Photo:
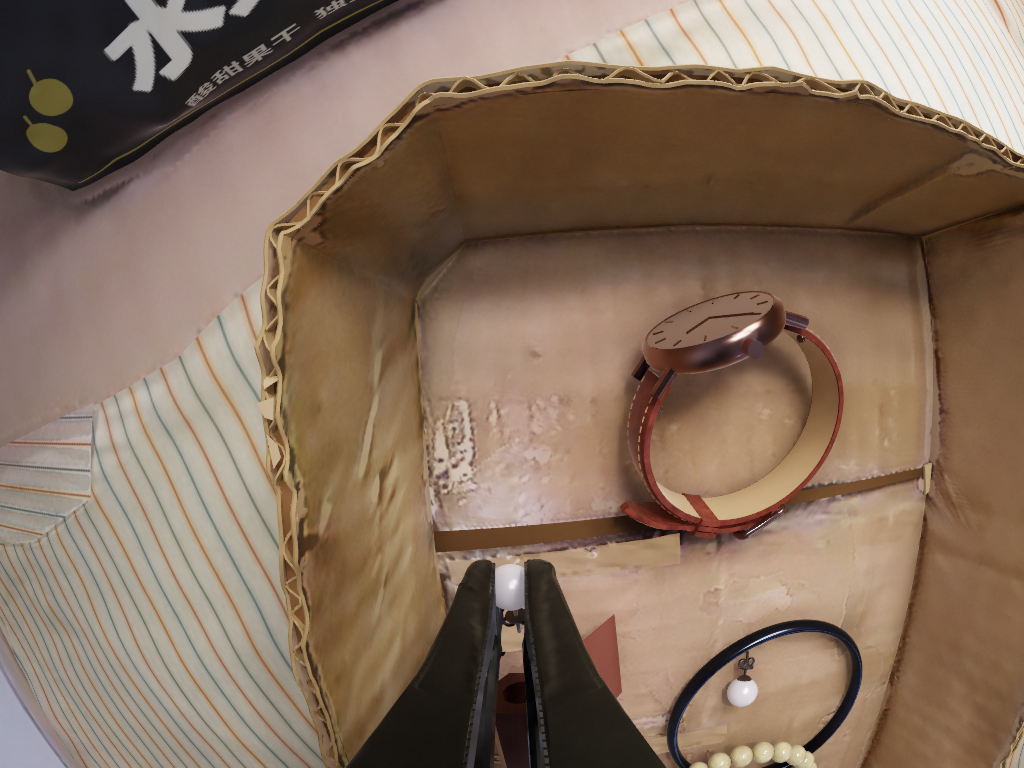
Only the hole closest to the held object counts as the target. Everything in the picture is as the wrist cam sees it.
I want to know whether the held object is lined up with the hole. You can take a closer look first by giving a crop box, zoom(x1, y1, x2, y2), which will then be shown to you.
zoom(440, 500, 680, 740)
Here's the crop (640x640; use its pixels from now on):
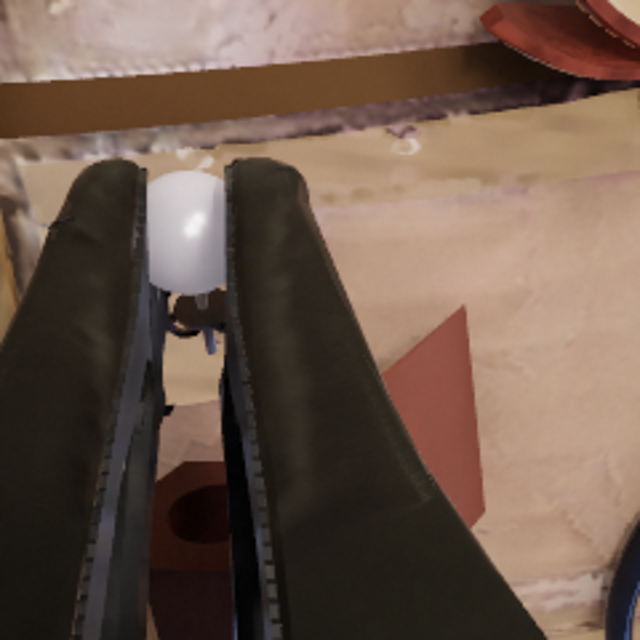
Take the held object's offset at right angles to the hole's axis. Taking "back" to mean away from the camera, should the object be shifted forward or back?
forward
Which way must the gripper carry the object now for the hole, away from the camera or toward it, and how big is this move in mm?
Toward the camera, 1.6 mm.
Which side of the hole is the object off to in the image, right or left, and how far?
Right, 2.4 mm
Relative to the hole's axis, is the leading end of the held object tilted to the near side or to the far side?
far side
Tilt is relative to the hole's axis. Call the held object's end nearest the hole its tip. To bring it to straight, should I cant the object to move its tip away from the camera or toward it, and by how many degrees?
Tip toward the camera, 15°
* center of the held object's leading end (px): [212, 352]
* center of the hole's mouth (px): [214, 513]
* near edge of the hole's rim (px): [220, 542]
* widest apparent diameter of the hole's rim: 98 px
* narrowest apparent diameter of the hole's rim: 58 px
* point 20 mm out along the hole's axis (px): [175, 320]
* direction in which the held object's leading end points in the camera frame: [0.14, 0.94, 0.32]
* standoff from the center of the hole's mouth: 15.4 mm
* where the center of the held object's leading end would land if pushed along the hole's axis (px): [240, 497]
